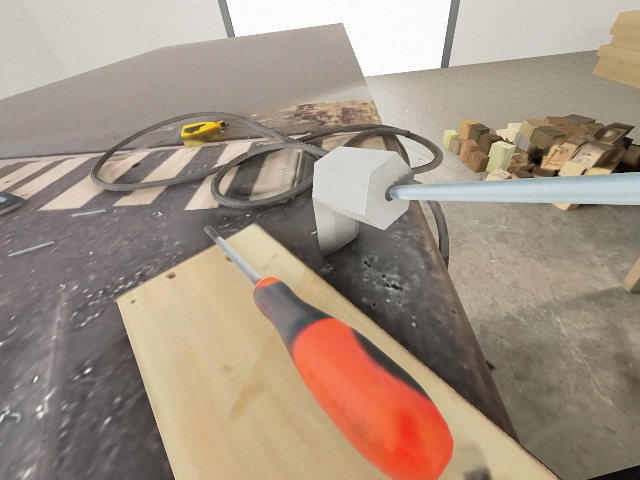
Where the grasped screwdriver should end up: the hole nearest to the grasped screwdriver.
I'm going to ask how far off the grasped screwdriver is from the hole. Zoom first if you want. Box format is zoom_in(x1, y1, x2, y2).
zoom_in(330, 150, 430, 250)
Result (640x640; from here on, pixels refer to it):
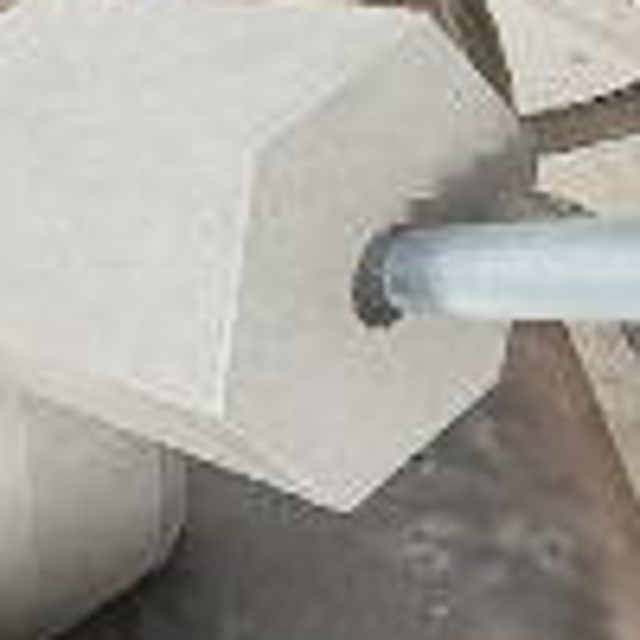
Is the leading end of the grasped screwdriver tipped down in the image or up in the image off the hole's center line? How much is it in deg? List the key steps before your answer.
Leading end at [409, 273]
20 mm back along its center line: [605, 266]
If it were straight, that would be at [634, 328]
The difference has a component of 52.6 px up in the image
At about 14.95 px/mm, that's 52.6 / 14.95 = 3.5 mm
Its back end leans asin(3.5 / 20) = 10° that way, so its leading end points down in the image
=> Down, 10°
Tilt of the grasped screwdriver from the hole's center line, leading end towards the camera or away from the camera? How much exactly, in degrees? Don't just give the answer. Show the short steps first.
If it were straight, the grasped screwdriver would be seen about 53° from end-on
It's seen about 40° from end-on
Its back end leans 53 - 40 = 13° towards the camera, so its leading end points away from the camera
=> Away, 13°
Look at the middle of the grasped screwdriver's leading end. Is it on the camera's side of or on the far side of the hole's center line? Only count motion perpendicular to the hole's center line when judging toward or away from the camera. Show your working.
Leading end at [409, 273], hole at [389, 276]
Gap along the axis ≈ 3.3 mm
Pushed straight in, it lands at [376, 265]
Its miss has a component of 15.4 px towards the camera
Scale that way ≈ 7.87 px/mm
Offset = 15.4 / 7.87 = 2.0 mm
=> Camera's side
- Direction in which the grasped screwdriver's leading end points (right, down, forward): [-0.42, -0.13, 0.90]
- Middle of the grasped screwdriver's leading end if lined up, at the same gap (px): [422, 284]
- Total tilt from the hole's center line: 17°
